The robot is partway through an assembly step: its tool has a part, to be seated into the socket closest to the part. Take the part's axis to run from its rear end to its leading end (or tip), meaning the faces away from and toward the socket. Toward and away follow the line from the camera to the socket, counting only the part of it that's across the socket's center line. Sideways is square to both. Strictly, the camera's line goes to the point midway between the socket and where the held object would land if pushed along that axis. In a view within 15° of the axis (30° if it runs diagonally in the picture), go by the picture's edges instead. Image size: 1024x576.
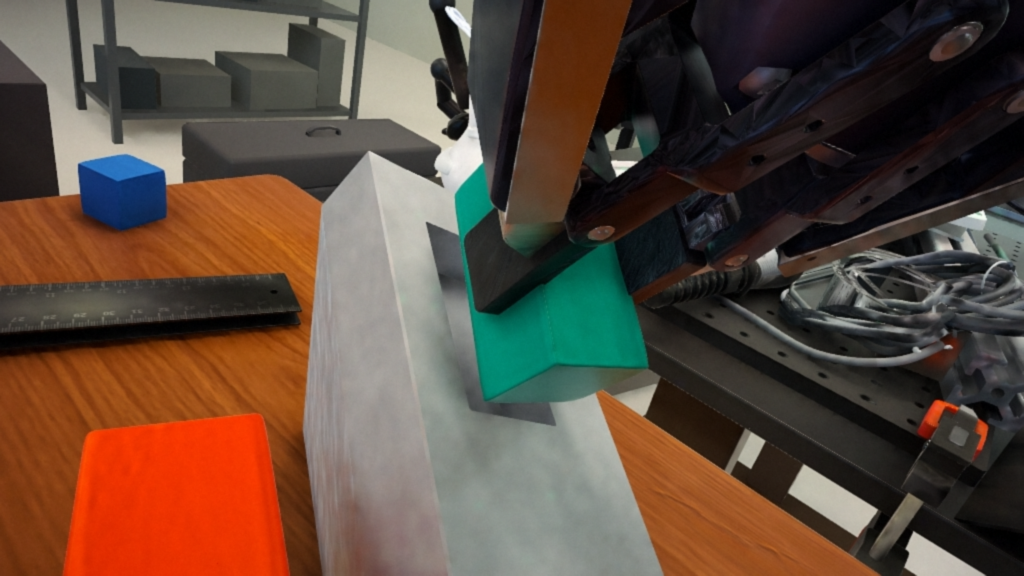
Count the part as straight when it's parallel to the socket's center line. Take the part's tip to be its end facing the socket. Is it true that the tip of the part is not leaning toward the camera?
Yes
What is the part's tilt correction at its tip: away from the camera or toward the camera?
The tip needs 18.2° toward the camera.
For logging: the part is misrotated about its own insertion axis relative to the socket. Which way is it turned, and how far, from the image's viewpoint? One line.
counterclockwise 3.9 degrees
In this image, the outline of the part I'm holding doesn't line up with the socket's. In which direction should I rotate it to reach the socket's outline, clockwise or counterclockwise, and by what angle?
Clockwise, 3.9°.
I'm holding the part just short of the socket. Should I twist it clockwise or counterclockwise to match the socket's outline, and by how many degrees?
Clockwise, 3.9 degrees.
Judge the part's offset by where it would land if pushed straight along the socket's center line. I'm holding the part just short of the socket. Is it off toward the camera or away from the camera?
It's off toward the camera.
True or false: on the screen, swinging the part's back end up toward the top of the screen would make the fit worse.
False
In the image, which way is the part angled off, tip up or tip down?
Tip up
